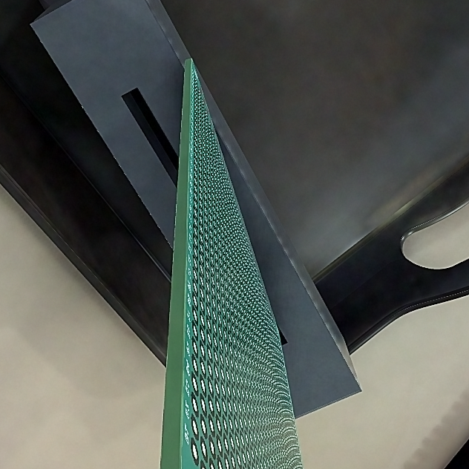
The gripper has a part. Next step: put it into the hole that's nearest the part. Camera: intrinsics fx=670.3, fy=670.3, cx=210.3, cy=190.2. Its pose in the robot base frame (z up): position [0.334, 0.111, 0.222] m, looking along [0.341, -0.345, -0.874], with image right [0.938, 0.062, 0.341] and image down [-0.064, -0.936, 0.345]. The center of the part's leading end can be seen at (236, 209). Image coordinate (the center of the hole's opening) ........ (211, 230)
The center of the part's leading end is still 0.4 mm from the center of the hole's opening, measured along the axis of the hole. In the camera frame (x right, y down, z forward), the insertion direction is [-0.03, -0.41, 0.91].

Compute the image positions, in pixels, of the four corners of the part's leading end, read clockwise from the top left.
(185, 60), (191, 57), (278, 332), (273, 333)
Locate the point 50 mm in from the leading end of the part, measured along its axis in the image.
(251, 331)
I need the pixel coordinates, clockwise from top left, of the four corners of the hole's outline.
(120, 96), (137, 87), (287, 342), (273, 349)
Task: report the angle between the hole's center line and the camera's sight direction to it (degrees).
27.9°
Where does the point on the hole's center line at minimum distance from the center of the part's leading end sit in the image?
(212, 231)
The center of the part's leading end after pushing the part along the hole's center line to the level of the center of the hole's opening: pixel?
(236, 208)
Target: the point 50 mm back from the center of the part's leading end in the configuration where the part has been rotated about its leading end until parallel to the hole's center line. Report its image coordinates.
(255, 328)
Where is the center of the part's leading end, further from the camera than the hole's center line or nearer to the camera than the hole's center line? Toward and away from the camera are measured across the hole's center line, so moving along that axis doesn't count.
nearer
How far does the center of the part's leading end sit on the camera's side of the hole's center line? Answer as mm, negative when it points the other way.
5.4
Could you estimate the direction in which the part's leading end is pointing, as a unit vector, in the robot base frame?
[0.32, 0.08, -0.94]
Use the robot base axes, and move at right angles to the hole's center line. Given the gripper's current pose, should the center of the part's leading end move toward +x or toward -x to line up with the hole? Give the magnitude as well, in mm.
-x, 5.4 mm
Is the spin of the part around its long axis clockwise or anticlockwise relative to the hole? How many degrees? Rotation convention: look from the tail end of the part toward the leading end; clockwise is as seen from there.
clockwise, 10.9°
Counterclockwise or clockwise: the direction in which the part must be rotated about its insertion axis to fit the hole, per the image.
counterclockwise
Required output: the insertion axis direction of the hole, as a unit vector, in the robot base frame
[0.30, 0.07, -0.95]
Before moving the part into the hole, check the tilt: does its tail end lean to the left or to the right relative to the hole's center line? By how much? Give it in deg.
left, 0.9°
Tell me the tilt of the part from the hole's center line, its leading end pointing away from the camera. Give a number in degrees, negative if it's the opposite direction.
-0.6
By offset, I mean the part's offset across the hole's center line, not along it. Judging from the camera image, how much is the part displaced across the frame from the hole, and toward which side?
6.8 mm toward the right
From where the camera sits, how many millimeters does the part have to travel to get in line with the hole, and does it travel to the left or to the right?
6.8 mm, to the left
